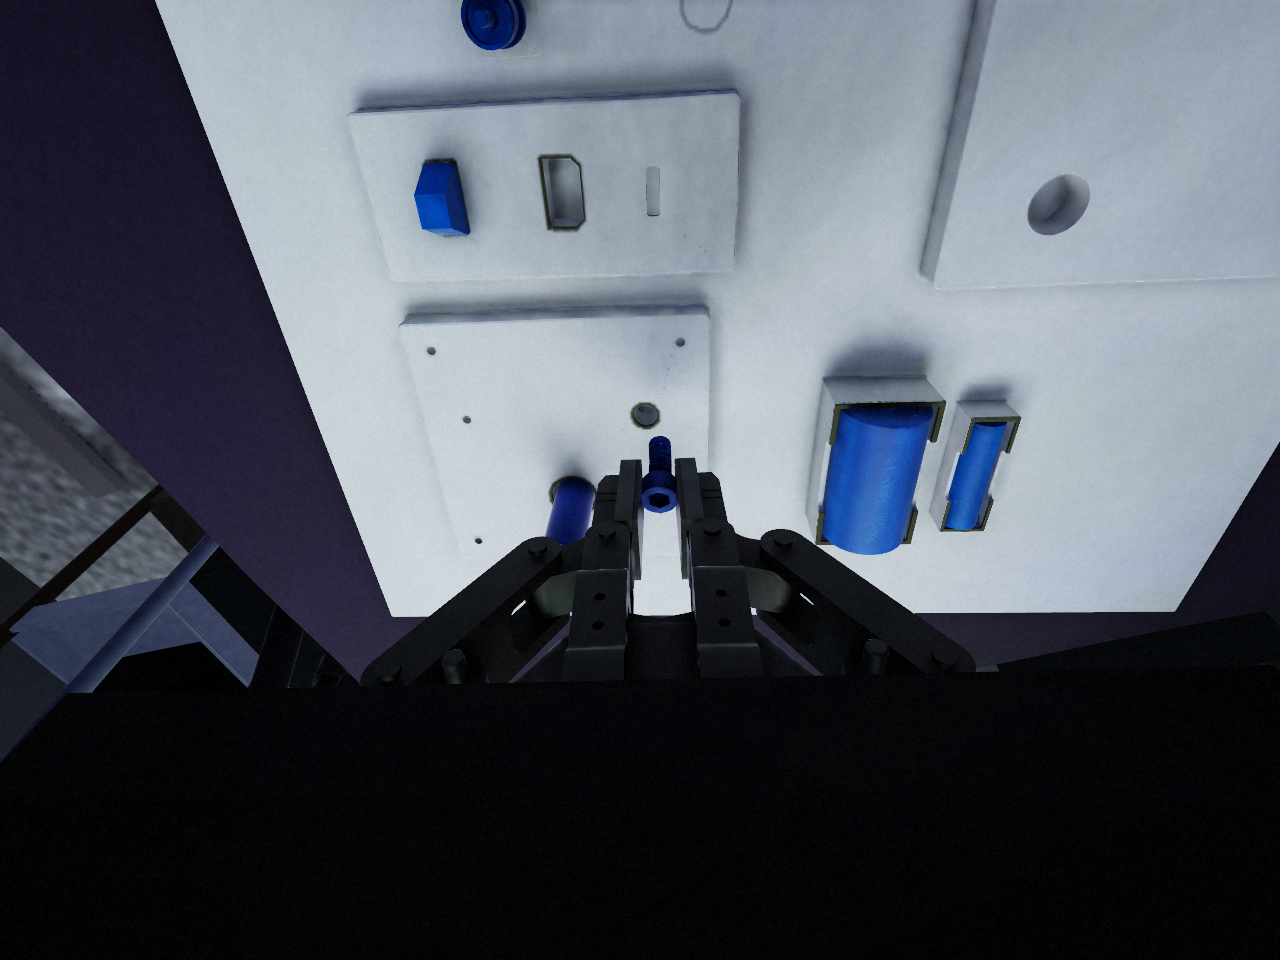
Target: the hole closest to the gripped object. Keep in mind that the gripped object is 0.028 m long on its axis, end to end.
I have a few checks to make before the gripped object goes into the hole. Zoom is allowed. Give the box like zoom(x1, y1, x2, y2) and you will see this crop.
zoom(550, 370, 700, 520)
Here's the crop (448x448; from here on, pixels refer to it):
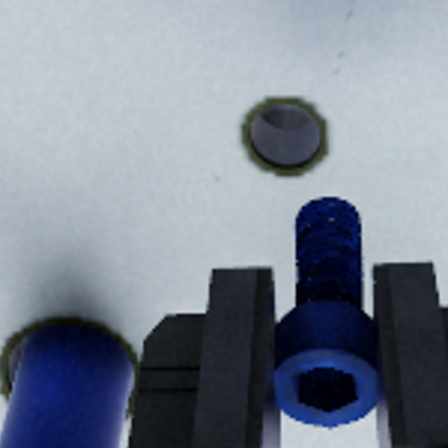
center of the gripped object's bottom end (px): [327, 218]
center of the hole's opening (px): [286, 136]
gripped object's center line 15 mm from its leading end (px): [327, 305]
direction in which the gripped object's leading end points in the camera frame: [0.03, -0.70, 0.71]
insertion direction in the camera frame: [0.04, -0.57, 0.82]
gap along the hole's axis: 20 mm
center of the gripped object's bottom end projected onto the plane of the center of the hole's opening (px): [329, 135]
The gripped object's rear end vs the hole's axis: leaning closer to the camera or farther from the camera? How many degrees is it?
10° farther
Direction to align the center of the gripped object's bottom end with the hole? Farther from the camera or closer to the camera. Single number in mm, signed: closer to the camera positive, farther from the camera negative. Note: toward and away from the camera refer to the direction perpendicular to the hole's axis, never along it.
0
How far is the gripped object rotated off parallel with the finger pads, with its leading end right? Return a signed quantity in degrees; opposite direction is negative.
1
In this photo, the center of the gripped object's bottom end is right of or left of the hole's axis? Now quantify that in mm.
6 mm right
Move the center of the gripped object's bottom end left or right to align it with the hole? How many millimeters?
6 mm left
